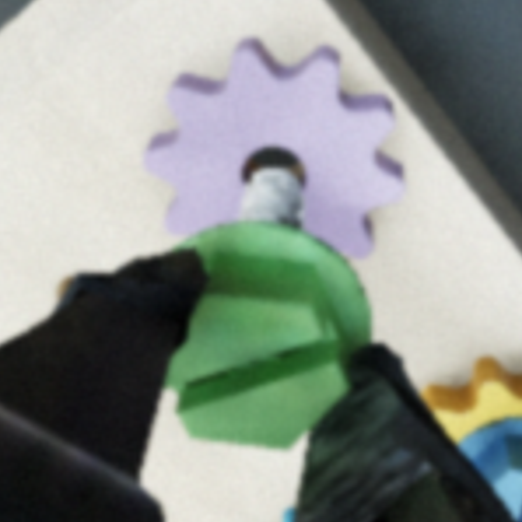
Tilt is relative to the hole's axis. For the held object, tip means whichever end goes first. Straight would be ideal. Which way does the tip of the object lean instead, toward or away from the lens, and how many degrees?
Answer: Away from the lens, 4°
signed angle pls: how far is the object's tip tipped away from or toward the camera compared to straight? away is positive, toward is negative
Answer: +4°
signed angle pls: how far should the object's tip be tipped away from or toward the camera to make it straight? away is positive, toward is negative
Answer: -4°
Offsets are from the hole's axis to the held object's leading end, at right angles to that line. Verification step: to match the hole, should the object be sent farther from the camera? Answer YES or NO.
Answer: NO
